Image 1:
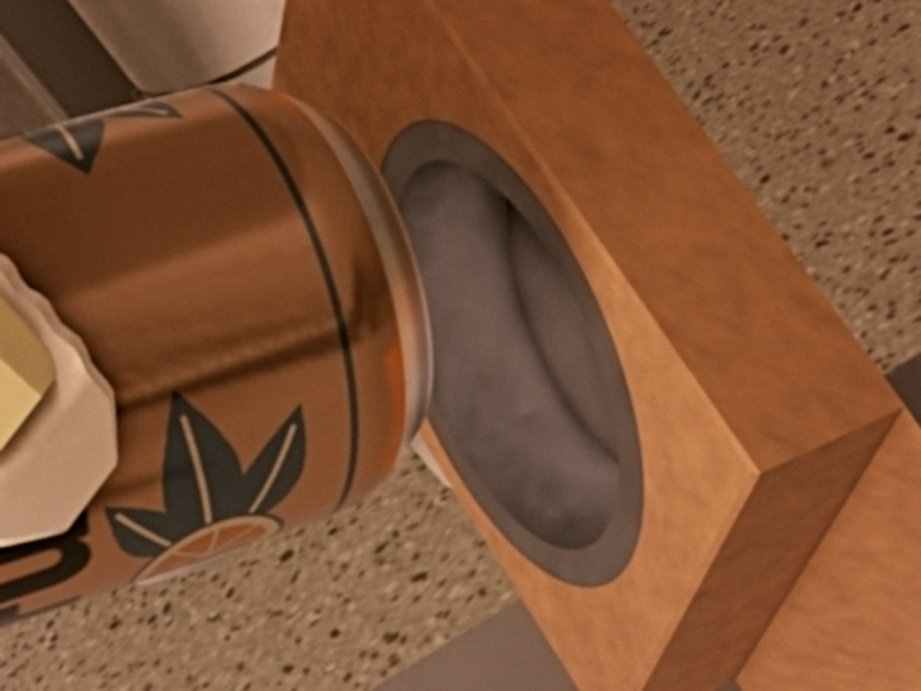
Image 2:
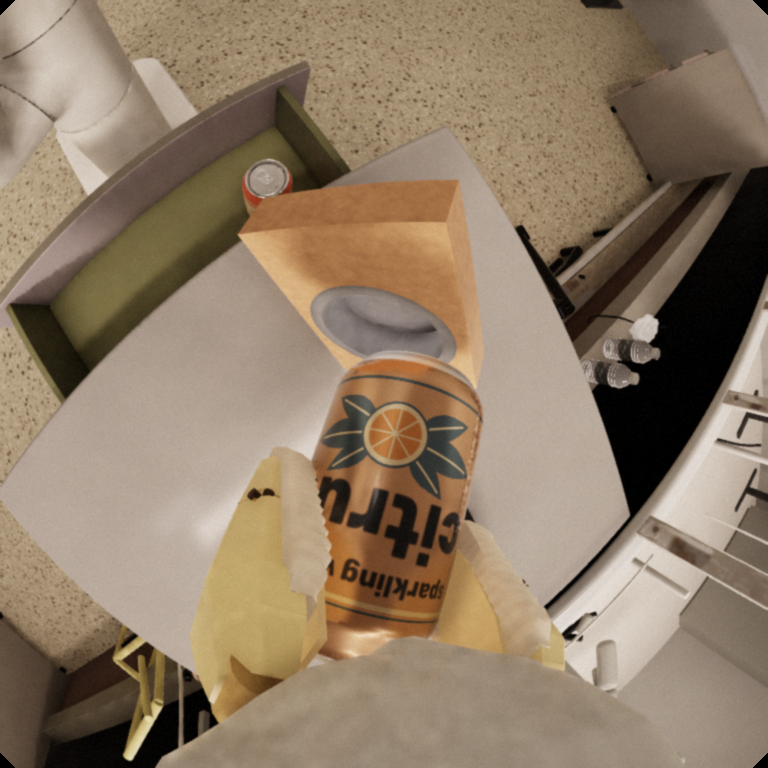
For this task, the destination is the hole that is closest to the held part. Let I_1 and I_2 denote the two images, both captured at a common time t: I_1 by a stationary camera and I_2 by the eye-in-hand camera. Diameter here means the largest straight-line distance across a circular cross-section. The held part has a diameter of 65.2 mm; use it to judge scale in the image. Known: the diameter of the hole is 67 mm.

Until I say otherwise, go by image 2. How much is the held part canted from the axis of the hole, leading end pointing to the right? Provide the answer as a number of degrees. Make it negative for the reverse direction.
-1
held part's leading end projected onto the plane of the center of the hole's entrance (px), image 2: [431, 331]
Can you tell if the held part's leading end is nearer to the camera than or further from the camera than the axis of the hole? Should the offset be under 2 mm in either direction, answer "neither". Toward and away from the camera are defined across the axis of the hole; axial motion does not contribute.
nearer
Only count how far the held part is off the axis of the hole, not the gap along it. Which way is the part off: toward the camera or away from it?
Toward the camera, 19 mm.
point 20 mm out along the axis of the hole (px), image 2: [369, 367]
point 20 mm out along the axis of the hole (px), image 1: [393, 401]
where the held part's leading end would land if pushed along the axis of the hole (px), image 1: [507, 215]
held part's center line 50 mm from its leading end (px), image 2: [387, 490]
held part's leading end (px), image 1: [349, 277]
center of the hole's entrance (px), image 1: [500, 357]
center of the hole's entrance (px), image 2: [381, 334]
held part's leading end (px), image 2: [416, 382]
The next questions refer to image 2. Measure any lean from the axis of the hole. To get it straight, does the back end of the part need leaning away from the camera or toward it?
Away from the camera
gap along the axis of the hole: 28 mm
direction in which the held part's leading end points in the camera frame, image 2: [0.27, -0.87, 0.42]
